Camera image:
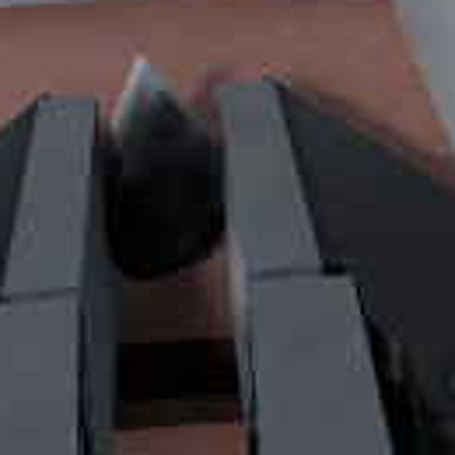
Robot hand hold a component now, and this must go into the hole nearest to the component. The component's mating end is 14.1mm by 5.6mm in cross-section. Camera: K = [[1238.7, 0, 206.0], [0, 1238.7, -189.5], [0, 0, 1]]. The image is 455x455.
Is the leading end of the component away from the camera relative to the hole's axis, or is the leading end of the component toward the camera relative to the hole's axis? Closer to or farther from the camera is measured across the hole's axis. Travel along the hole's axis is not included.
away
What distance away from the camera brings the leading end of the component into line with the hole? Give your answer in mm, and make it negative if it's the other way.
-9.2
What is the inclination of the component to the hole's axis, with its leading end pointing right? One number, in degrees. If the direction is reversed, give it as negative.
-1
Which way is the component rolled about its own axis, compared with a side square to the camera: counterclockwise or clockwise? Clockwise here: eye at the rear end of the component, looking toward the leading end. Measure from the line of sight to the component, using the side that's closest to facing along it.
counterclockwise
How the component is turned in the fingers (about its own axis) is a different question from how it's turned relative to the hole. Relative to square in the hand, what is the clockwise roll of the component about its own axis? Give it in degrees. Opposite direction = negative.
-17
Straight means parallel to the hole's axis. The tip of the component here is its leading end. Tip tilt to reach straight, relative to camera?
5° toward the camera.
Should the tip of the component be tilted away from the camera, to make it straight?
No
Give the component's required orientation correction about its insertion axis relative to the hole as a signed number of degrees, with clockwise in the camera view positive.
18°
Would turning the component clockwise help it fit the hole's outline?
Yes.
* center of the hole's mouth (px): x=169, y=369
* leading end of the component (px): x=164, y=258
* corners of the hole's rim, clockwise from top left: x=90, y=346, x=246, y=335, x=253, y=393, x=86, y=405
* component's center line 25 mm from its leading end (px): x=154, y=66
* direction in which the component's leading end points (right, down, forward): [0.02, 0.92, 0.39]
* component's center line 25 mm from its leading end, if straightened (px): x=149, y=55
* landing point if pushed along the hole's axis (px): x=167, y=308
